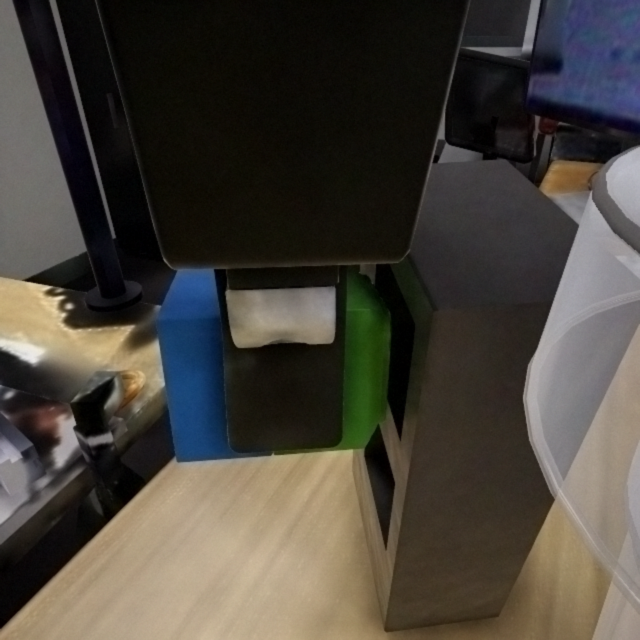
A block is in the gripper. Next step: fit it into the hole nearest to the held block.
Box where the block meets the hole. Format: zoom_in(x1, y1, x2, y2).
zoom_in(60, 140, 440, 520)
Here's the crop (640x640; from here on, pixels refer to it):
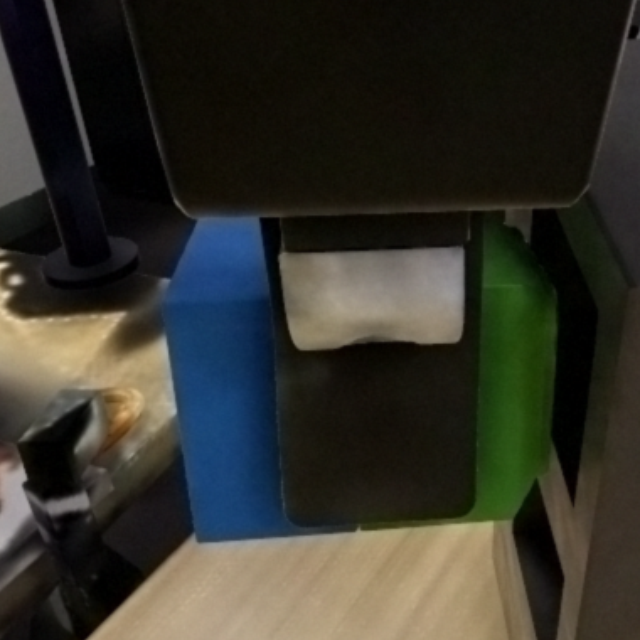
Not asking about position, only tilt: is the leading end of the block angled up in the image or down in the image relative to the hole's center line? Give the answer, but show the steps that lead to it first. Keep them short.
Leading end at (531, 345)
30 mm back along its center line: (305, 357)
If it were straight, that would be at (306, 366)
The difference has a component of 8.6 px up in the image
At about 7.66 px/mm, that's 8.6 / 7.66 = 1.1 mm
Its tail end leans asin(1.1 / 30) = 2° that way, so its leading end points down in the image
=> Down
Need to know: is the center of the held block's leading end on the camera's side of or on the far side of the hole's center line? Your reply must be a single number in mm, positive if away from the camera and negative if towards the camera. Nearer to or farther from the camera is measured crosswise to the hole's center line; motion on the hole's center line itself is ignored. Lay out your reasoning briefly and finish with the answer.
Leading end at (531, 345), hole at (553, 332)
Gap along the axis ≈ 3.0 mm
Pushed straight in, it lands at (553, 343)
Its miss has a component of 2.0 px away from the camera
Scale that way ≈ 1.61 px/mm
Offset = 2.0 / 1.61 = 1.2 mm
=> 1.2
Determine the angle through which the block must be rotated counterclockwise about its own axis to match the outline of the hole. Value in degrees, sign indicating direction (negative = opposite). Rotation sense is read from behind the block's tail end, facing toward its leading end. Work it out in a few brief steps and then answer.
Across its leading end, its midline runs from (527, 430) to (535, 252)
Matched to the hole, that would run from (522, 416) to (541, 264)
So it's rolled about 14° counterclockwise
=> -14
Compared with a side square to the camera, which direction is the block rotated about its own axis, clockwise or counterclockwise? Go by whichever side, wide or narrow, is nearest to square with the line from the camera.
Clockwise
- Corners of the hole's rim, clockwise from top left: (535, 163), (599, 312), (573, 509), (523, 345)
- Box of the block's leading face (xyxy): [509, 218, 561, 488]
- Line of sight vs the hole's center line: 78°
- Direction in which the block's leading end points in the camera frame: [0.99, -0.05, 0.10]
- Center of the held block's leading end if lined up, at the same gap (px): (531, 334)
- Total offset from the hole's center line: 1.9 mm
